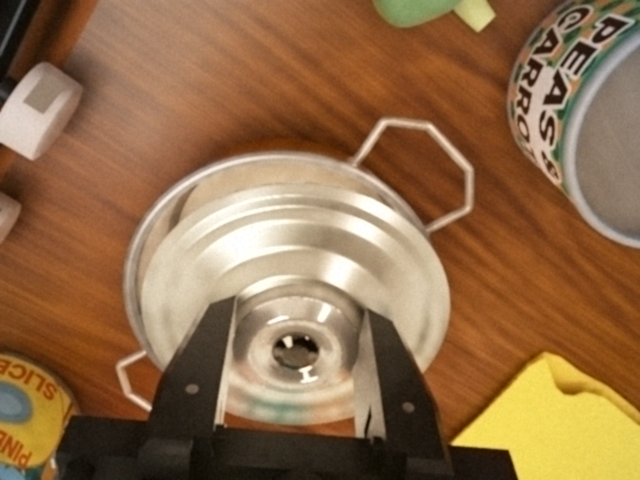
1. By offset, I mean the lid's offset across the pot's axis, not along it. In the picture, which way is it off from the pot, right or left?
right
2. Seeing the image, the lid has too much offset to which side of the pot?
The right
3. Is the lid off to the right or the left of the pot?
It's off to the right.
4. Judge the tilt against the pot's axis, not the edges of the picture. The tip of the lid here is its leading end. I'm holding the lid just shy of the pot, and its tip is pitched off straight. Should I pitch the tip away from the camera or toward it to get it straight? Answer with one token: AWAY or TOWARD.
AWAY
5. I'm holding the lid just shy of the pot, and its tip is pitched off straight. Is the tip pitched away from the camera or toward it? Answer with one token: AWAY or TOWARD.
TOWARD
